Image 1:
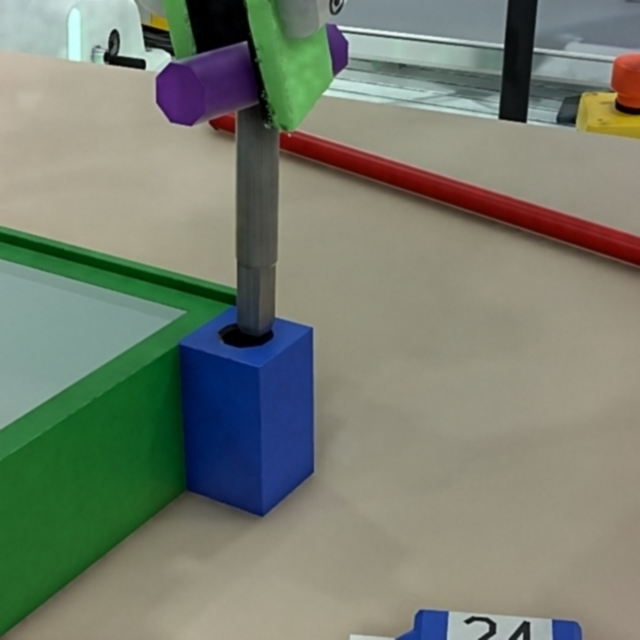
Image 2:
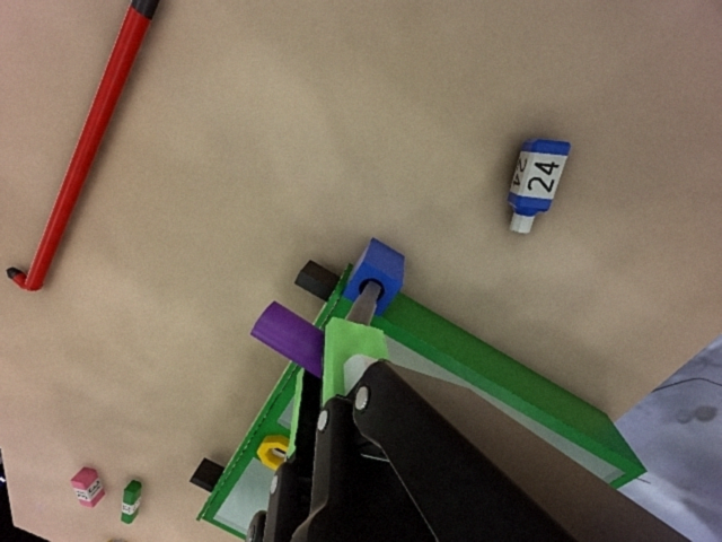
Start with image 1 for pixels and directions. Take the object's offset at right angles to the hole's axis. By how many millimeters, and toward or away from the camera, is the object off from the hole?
1.4 mm toward the camera.
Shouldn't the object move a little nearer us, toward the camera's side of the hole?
No
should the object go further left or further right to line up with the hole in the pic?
further left
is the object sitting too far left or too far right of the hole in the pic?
too far right
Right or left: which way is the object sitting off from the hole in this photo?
right
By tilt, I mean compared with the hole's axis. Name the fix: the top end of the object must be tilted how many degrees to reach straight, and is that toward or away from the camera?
4 degrees toward the camera
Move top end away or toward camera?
toward
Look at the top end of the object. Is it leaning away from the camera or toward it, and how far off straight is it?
Away from the camera, 4 degrees
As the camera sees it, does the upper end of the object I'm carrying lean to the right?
Yes
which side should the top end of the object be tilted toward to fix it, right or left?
left
